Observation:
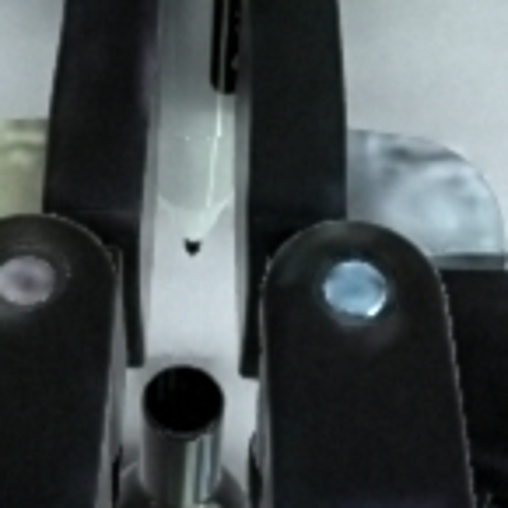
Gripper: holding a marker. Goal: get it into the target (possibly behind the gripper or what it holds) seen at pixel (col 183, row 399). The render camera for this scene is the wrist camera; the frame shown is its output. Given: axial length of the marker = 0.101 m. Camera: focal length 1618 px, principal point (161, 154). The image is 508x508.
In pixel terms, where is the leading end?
(192, 258)
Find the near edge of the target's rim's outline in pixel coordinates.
(181, 431)
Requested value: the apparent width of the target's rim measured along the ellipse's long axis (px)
73 px
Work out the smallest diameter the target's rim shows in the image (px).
63 px
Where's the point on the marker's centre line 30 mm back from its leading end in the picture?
(197, 66)
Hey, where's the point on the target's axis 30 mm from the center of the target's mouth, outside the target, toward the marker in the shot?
(190, 245)
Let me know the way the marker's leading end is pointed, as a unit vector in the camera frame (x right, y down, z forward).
[0.00, 0.64, 0.77]
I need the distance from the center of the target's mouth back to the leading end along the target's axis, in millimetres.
25 mm
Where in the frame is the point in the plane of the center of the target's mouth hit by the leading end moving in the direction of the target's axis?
(186, 385)
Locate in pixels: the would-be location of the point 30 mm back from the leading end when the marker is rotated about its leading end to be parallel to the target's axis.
(201, 64)
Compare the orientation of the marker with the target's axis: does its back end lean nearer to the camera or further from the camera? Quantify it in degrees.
nearer, 1°
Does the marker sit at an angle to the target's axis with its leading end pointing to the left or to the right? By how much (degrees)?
right, 1°
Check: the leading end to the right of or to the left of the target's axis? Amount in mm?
0 mm
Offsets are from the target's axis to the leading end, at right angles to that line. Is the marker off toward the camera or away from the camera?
away from the camera
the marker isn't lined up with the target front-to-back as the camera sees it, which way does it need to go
forward, toward the camera
